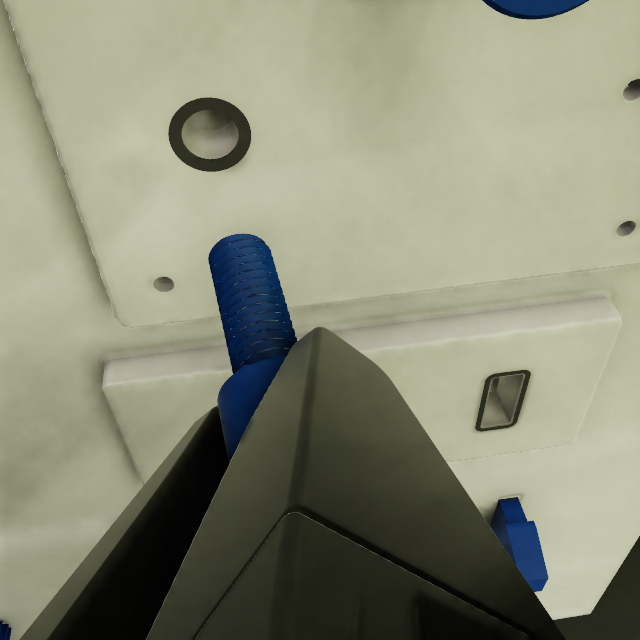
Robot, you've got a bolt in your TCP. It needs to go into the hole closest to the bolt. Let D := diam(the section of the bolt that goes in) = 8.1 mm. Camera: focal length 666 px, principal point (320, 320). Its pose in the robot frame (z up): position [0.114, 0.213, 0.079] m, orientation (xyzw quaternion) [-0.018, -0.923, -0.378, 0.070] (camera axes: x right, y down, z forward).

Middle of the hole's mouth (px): (210, 136)
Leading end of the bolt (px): (239, 255)
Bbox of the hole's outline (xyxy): [182, 110, 238, 160]
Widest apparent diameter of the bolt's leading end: 63 px
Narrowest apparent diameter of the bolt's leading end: 42 px
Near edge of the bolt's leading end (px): (239, 233)
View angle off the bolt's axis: 48°
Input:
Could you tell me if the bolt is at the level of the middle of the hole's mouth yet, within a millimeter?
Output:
No
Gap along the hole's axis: 28.0 mm
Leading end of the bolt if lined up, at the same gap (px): (216, 247)
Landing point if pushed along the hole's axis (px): (229, 144)
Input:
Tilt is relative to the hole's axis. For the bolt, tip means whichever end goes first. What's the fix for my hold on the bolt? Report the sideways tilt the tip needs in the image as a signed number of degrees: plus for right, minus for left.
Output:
7°
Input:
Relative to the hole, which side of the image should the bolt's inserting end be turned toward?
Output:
Right
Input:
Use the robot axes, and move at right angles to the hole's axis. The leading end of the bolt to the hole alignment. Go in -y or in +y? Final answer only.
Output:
-y
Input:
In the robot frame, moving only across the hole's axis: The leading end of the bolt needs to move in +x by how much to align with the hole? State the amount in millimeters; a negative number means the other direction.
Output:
2.9
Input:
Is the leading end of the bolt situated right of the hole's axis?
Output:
Yes
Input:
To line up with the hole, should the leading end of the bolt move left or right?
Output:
Left
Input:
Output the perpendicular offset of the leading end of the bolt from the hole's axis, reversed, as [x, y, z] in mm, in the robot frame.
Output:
[2.9, -1.7, 0.0]
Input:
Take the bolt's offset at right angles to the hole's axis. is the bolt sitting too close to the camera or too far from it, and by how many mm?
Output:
too far from the camera, 1.6 mm
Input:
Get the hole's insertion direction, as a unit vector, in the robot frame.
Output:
[0.00, 0.00, -1.00]
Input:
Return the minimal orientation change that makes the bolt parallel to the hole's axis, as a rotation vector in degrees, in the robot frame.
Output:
[9, 7, 0]
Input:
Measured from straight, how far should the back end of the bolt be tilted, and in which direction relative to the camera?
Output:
8°, toward the camera
